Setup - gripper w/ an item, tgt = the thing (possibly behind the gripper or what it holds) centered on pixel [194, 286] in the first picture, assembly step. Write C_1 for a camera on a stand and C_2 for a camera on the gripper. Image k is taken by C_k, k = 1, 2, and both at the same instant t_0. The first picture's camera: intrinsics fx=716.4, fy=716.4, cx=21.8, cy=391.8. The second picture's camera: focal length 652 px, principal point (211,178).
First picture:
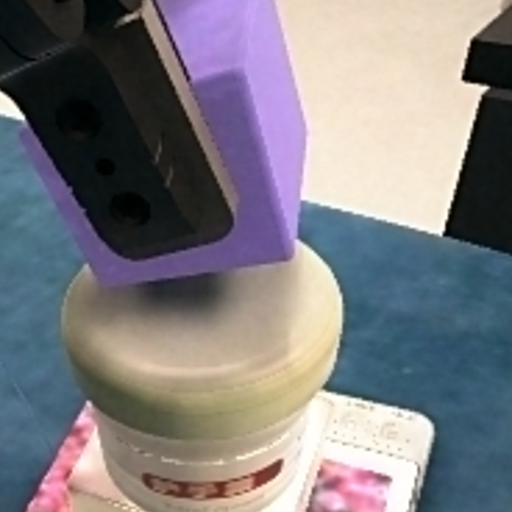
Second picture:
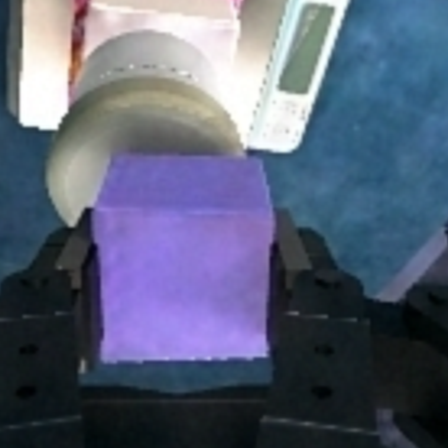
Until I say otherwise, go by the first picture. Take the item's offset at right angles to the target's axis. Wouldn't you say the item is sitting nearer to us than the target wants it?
No
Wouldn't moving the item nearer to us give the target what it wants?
Yes
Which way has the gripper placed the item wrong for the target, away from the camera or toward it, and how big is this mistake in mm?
Away from the camera, 10 mm.
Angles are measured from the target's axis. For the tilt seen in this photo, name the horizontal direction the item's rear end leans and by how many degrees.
Left, 15°
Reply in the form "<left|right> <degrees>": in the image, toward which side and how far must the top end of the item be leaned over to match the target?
right 15
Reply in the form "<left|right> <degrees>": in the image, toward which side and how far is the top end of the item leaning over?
left 15
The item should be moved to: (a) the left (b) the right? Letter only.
a
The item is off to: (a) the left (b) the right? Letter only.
b
